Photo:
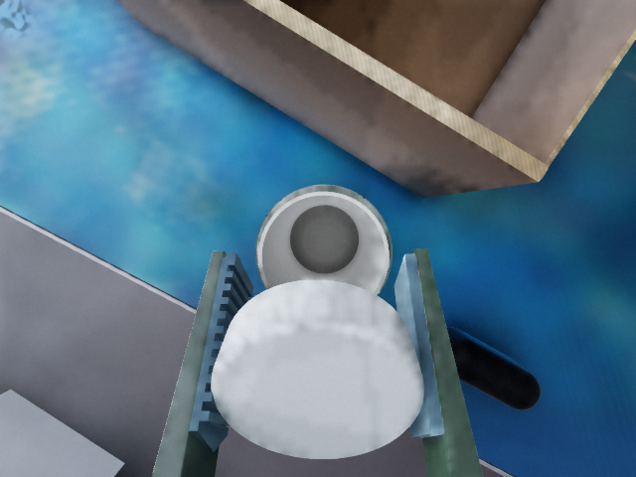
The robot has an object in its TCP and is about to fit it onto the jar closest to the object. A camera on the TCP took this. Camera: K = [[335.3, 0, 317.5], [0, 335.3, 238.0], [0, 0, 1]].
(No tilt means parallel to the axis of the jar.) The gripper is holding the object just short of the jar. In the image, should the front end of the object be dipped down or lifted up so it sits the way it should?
down

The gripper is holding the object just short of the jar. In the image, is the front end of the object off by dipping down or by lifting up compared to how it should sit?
up
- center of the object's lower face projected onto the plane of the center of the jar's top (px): (319, 329)

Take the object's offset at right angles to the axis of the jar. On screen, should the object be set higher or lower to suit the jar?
higher
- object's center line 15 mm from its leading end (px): (316, 400)
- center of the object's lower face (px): (318, 351)
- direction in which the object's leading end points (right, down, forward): [0.04, -0.49, 0.87]
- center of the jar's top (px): (323, 257)

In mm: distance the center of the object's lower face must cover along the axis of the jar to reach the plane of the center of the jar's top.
Can't tell exactly from nearly end-on: probably 16 to 28 mm. A side view would help.
